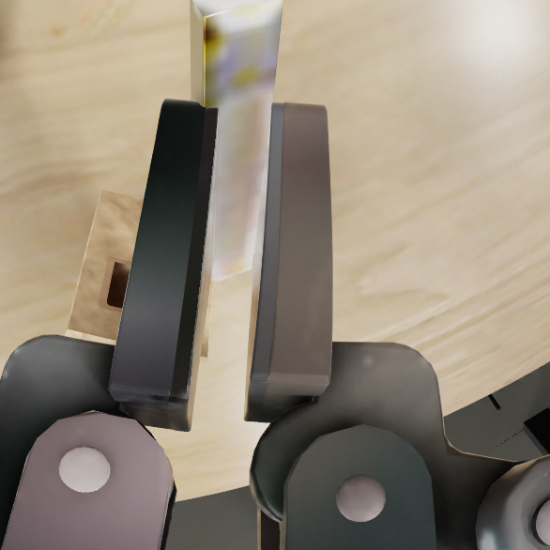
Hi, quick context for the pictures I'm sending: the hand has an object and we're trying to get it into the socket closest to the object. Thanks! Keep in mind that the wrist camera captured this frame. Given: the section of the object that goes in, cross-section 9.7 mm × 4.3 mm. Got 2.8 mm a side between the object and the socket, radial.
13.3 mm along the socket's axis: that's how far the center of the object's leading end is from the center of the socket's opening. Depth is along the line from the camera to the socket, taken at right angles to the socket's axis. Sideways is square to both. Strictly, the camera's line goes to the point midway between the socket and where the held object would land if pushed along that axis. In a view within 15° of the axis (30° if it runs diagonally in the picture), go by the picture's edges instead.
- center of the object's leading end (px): [223, 270]
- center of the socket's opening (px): [149, 291]
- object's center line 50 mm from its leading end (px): [231, 47]
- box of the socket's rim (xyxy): [105, 261, 190, 321]
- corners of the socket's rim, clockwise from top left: [114, 261], [190, 278], [186, 321], [105, 304]
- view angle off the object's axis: 30.1 degrees
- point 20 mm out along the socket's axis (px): [171, 239]
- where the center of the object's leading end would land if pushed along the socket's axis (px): [203, 302]

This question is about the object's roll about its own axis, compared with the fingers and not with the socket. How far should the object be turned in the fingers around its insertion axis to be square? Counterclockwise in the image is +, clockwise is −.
-24.6°

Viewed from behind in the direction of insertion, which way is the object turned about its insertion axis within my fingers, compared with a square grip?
Anticlockwise

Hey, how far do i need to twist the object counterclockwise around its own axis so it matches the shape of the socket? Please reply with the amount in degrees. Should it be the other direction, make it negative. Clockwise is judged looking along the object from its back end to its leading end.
-23.7

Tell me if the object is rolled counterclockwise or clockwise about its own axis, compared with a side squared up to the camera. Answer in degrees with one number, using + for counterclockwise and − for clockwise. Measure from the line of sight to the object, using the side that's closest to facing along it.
22.7
